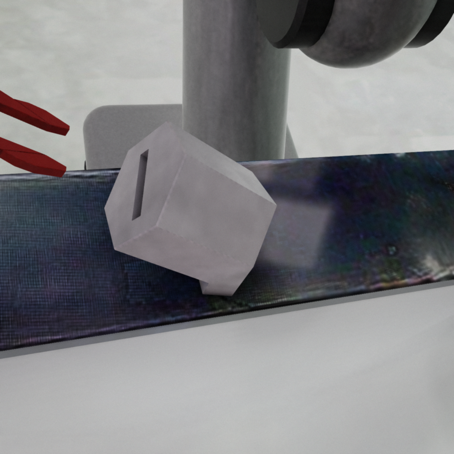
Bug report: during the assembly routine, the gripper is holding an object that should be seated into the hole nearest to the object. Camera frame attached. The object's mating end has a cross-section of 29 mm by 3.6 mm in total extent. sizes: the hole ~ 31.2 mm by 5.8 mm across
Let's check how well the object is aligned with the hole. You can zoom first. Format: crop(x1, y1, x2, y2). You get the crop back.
crop(0, 20, 250, 270)
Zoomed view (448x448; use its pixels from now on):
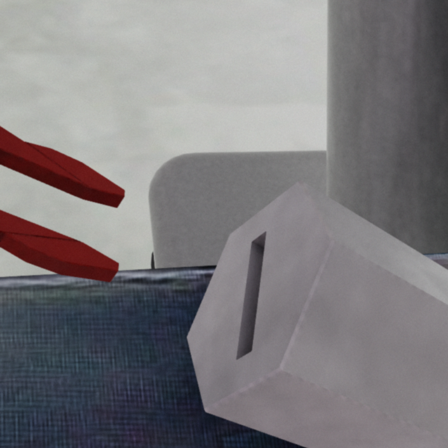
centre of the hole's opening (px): (251, 293)
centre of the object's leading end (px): (118, 234)
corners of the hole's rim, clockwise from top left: (251, 241), (266, 230), (251, 351), (236, 360)
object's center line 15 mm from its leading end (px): (39, 202)
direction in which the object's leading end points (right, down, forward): [0.76, 0.30, 0.58]
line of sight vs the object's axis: 76 degrees
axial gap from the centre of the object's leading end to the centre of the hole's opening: 31.0 mm
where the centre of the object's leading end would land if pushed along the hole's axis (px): (250, 297)
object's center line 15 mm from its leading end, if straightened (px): (41, 198)
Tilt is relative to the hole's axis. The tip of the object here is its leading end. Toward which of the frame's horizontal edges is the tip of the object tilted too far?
Toward the top edge
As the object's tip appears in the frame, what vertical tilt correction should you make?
Tip tilted down
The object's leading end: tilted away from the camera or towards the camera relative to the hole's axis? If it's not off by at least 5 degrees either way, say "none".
none
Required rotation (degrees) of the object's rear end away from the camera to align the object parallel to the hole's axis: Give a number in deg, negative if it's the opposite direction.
-2
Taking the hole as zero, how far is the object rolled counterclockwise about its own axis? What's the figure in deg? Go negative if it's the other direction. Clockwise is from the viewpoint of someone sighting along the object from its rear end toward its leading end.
15
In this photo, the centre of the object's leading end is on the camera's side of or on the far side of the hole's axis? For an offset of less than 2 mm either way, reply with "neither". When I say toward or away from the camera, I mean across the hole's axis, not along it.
neither
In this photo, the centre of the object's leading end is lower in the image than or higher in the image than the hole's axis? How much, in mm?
lower, 0.9 mm
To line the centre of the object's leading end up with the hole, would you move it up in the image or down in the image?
up
